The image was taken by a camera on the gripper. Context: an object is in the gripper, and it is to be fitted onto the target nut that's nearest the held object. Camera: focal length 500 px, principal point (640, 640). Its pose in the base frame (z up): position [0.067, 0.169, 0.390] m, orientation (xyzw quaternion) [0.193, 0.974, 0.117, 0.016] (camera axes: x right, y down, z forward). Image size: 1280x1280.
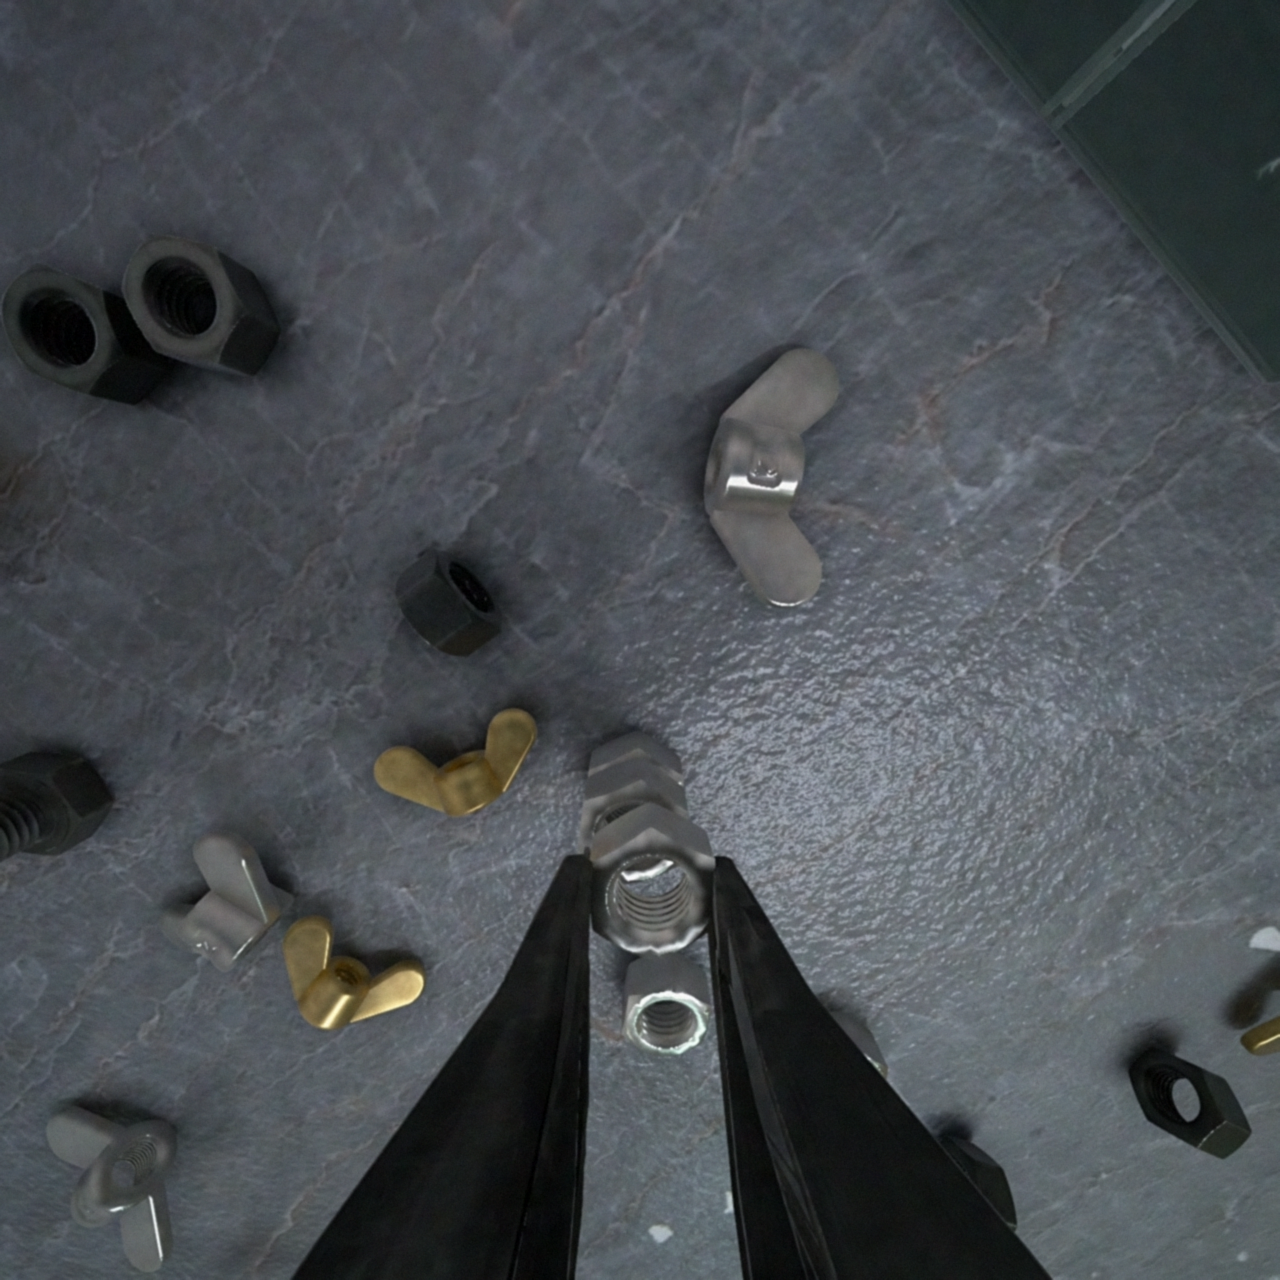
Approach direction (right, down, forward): [-0.01, -0.23, 0.97]
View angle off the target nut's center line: 35°
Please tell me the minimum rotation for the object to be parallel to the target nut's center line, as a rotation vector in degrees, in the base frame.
[-6, 2, 0]
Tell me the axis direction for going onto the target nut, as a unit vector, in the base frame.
[0.00, 0.00, -1.00]
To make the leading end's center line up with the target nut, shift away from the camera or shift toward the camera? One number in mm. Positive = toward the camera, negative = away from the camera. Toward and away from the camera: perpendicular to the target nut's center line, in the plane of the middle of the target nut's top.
+2
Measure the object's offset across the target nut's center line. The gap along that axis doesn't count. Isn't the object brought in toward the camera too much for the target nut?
No
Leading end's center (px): (651, 860)
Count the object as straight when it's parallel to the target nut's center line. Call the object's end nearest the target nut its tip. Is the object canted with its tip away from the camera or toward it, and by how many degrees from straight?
Tip away from the camera, 7°
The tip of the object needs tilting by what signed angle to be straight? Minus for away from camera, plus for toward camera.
+7°
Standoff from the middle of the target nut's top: 5 mm
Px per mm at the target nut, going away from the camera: 4.0
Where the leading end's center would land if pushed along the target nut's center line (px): (650, 844)
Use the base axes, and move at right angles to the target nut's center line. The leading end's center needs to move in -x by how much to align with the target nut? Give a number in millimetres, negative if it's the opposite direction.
-3
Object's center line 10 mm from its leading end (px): (652, 889)
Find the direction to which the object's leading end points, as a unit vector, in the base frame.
[0.04, 0.11, -0.99]
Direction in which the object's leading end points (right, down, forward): [-0.01, -0.12, 0.99]
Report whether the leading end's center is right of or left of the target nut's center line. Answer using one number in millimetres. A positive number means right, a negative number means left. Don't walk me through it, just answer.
+4
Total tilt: 7°
